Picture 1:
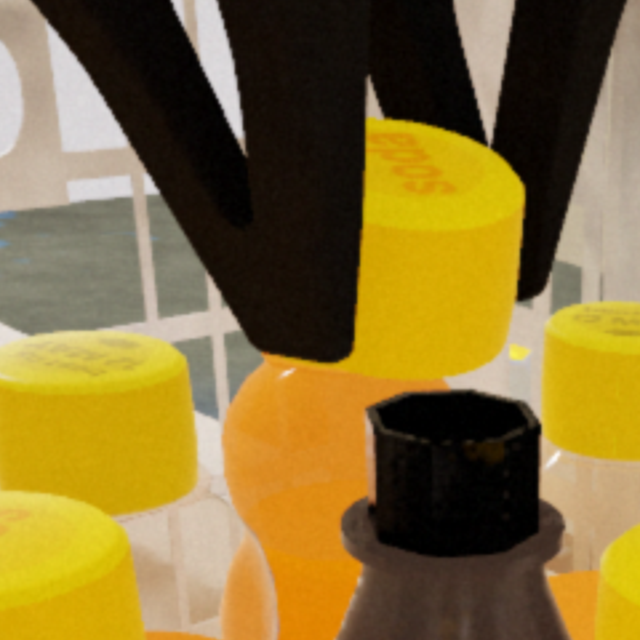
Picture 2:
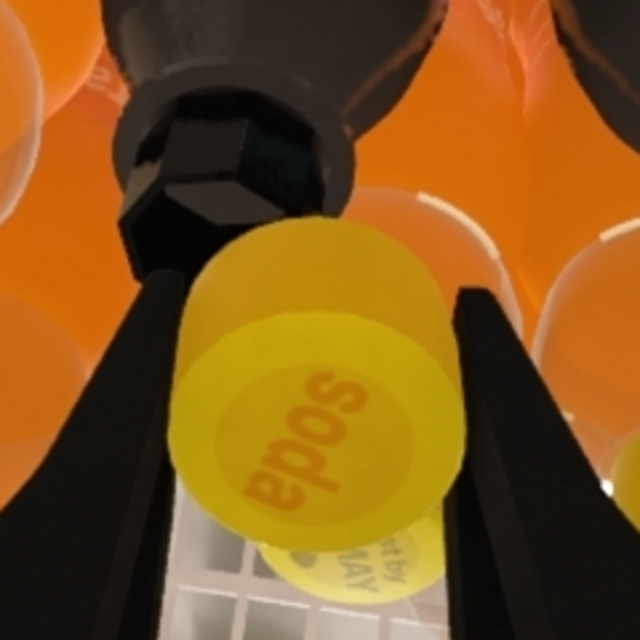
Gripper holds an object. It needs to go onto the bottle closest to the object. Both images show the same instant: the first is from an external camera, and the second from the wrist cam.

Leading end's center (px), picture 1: [390, 320]
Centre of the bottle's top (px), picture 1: [452, 415]
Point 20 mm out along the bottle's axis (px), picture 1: [450, 259]
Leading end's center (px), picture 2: [315, 334]
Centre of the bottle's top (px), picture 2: [215, 247]
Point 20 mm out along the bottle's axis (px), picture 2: [188, 375]
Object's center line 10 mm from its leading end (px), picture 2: [315, 390]
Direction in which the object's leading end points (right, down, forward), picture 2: [0.04, -0.45, 0.89]
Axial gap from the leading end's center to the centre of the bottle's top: 15.2 mm
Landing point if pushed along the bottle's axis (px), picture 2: [326, 238]
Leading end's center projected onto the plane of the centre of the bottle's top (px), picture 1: [394, 442]
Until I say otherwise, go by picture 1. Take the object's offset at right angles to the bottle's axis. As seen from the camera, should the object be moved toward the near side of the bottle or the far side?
far
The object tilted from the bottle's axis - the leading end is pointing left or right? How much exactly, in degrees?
5° left
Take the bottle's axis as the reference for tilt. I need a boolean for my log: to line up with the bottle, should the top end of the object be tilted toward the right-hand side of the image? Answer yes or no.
no
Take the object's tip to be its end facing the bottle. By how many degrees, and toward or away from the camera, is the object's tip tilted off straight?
12 degrees, away from the camera.
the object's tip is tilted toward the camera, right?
no
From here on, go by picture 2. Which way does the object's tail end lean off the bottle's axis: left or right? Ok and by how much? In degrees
3° right
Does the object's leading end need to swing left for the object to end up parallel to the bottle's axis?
No
